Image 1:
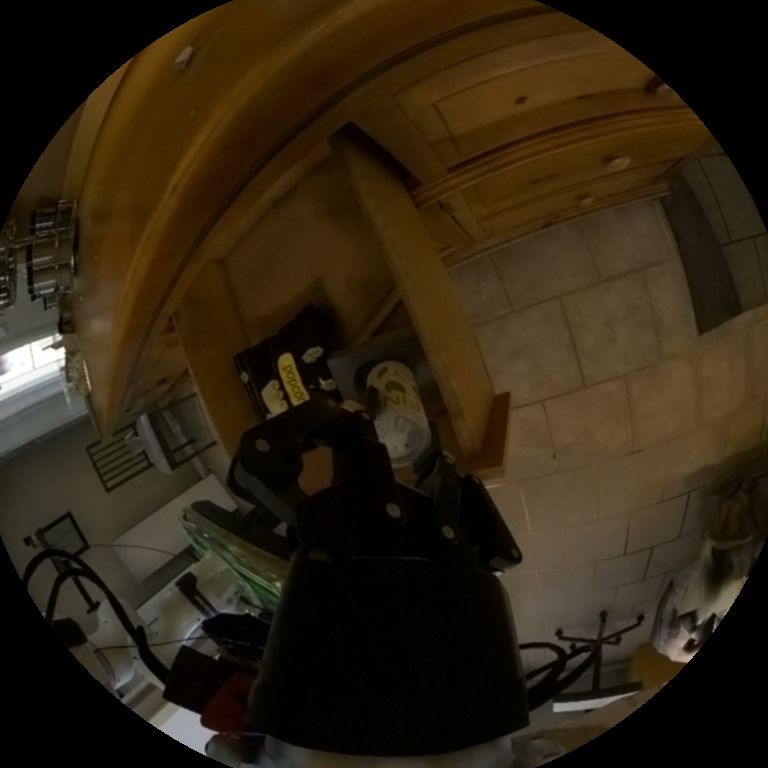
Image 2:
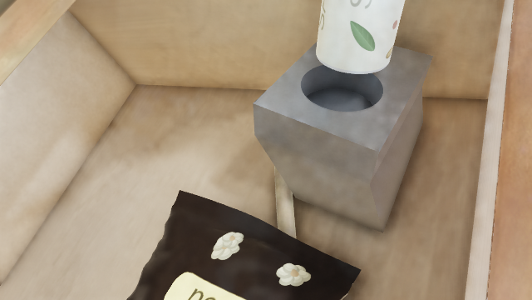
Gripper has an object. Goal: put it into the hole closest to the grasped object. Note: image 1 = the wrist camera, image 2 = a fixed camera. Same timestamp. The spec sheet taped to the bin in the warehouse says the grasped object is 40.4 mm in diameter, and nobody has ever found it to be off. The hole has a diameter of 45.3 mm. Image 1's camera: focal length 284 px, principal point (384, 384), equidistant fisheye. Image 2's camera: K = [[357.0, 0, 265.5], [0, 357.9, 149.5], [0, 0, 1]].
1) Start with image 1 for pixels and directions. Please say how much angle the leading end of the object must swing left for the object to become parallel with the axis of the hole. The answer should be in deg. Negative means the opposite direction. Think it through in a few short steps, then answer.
Leading end at (390, 382)
50 mm back along its center line: (393, 408)
If it were straight, that would be at (386, 412)
The difference has a component of 6.1 px right
At about 1.41 px/mm, that's 6.1 / 1.41 = 4.3 mm
Its back end leans asin(4.3 / 50) = 5° that way, so its leading end points left
So: -5

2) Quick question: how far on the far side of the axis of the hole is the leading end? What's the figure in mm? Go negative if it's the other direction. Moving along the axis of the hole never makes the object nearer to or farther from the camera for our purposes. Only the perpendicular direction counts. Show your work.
Image 1: leading end at (390, 382), hole at (377, 382)
Image 2: leading end at (351, 58), hole at (341, 85)
Let g be the gap along the axis, d the offset away from image 1's camera, and s the offset to the right in image 1
s ≈ 11.3 mm
In image 1 it looks -2.9 mm out along the axis: 0.44 g + 0.9 d - 0.04 s = -2.9
In image 2 it looks 15.4 mm out along the axis: 0.82 g - 0.42 d + 0.39 s = 15.4
Solving: g = 9.6 mm, d = -7.4 mm
So: -7.4

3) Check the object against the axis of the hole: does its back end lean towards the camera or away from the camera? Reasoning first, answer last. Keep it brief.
Leading end at (390, 382)
50 mm back along its center line: (393, 408)
If it were straight, that would be at (386, 412)
The difference has a component of 4.7 px towards the camera
At about 1.2 px/mm, that's 4.7 / 1.2 = 3.9 mm
Its back end leans asin(3.9 / 50) = 4° that way, so its leading end points away from the camera
So: towards

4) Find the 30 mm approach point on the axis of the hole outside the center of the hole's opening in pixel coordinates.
(374, 398)

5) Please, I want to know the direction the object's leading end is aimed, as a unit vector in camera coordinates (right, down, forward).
[-0.02, -0.38, 0.93]

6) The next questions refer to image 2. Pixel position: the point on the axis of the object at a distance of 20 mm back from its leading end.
(358, 22)

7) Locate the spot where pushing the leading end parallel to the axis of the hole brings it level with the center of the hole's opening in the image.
(349, 73)

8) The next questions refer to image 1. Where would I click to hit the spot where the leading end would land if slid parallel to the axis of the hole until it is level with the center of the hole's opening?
(391, 377)

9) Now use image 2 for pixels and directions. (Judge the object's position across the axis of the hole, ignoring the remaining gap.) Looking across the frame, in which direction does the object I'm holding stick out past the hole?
To the right.

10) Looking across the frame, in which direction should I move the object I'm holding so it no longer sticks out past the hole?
To the left.
